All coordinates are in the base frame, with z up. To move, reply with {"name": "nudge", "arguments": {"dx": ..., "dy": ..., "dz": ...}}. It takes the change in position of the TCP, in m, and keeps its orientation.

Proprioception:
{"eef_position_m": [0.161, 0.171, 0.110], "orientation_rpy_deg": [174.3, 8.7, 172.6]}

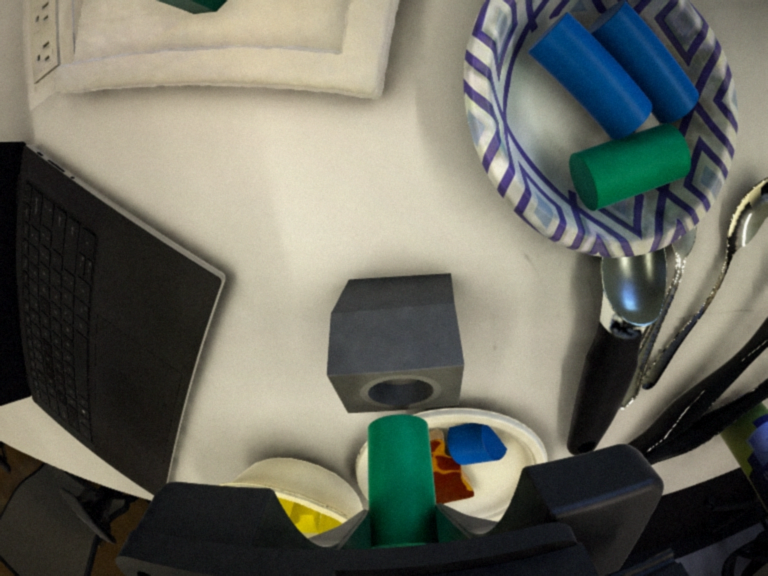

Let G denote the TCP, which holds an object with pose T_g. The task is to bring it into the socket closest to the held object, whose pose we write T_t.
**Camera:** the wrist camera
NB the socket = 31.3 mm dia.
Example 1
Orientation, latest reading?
[174.3, 8.7, 172.6]
